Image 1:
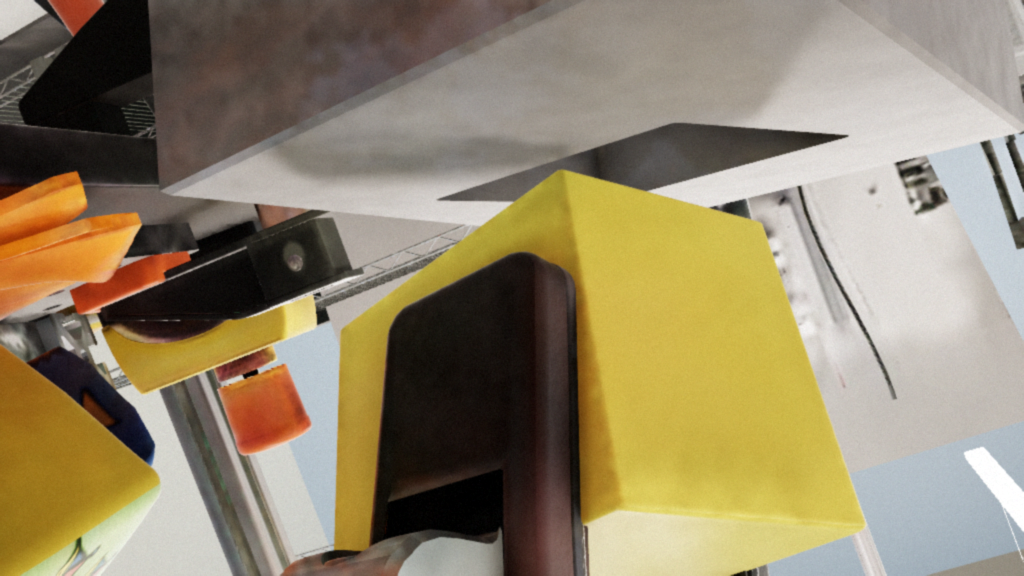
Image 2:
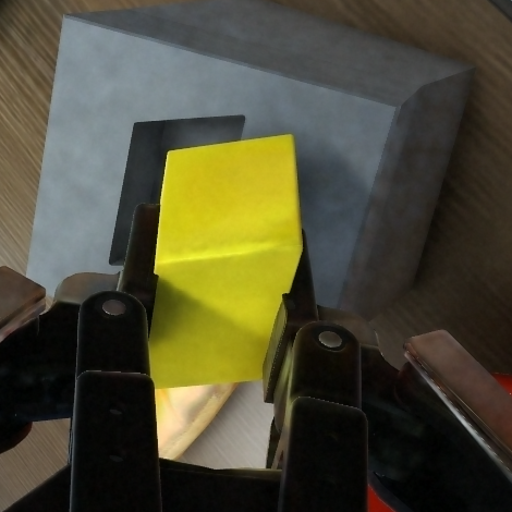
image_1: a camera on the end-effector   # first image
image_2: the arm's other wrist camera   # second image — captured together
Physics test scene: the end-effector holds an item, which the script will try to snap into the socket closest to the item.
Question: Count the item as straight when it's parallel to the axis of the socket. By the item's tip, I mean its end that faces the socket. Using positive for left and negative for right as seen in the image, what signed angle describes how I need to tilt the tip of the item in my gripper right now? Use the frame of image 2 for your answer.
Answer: -16°
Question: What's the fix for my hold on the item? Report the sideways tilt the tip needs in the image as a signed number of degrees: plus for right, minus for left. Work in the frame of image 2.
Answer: 16°
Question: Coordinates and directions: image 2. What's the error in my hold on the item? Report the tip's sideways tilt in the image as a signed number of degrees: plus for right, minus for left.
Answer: -16°
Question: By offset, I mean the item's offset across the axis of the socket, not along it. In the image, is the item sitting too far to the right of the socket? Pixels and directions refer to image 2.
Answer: Yes
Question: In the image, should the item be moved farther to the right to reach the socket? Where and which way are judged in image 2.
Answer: No
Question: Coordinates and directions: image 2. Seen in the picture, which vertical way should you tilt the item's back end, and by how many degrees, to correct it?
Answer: Up, 24°
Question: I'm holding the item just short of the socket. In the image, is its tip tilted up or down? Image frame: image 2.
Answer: Up
